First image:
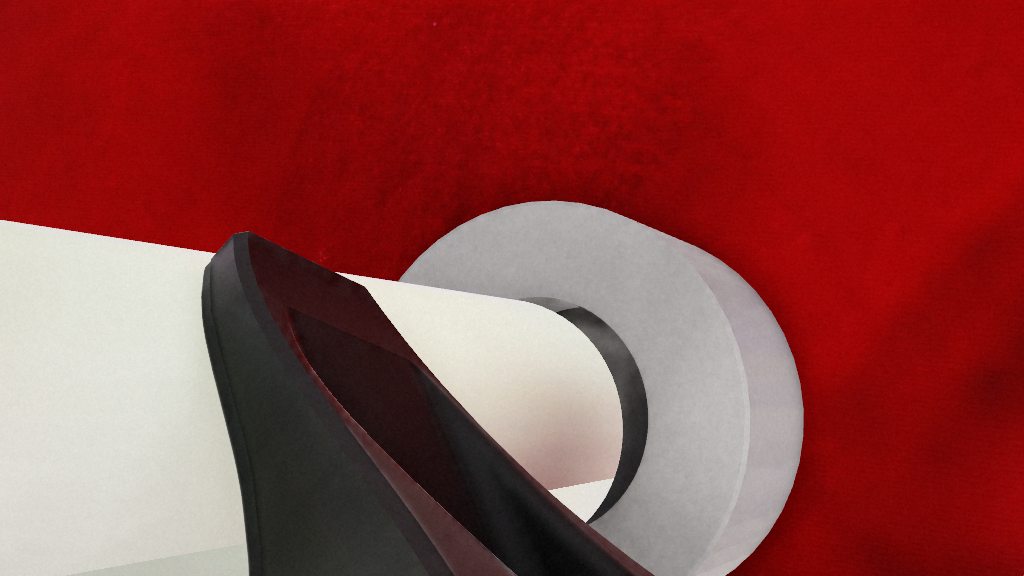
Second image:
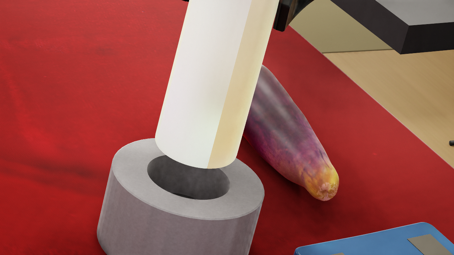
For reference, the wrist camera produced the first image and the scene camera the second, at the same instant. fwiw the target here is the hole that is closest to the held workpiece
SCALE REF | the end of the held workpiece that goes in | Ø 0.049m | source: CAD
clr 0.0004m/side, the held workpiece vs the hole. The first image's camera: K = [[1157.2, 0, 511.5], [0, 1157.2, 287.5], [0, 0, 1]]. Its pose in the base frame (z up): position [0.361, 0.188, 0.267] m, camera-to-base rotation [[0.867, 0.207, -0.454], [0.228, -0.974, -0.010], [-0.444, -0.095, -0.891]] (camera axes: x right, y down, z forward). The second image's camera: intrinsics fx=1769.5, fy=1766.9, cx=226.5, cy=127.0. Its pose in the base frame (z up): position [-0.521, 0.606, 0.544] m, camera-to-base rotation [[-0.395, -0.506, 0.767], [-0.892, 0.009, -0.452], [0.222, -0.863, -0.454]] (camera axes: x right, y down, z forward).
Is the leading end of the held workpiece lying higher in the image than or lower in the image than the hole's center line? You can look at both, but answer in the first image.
lower
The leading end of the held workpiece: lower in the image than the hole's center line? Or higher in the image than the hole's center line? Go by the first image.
lower
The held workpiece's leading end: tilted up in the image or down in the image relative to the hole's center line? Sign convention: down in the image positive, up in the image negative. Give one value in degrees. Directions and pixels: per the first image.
-1
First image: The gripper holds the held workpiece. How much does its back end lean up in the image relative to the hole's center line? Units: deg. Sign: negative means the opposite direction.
-1
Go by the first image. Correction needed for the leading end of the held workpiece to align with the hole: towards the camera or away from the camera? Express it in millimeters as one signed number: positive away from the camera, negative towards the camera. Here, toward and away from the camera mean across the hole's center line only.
2.4
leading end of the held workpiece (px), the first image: [506, 425]
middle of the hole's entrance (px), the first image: [534, 415]
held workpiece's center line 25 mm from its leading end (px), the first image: [442, 429]
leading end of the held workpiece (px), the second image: [195, 148]
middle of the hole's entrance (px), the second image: [188, 176]
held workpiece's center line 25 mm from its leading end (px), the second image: [205, 110]
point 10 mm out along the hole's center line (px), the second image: [192, 162]
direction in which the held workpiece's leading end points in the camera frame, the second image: [-0.23, 0.87, 0.44]
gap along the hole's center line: 17.7 mm
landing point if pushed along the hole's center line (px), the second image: [188, 174]
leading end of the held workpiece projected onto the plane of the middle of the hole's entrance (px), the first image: [545, 424]
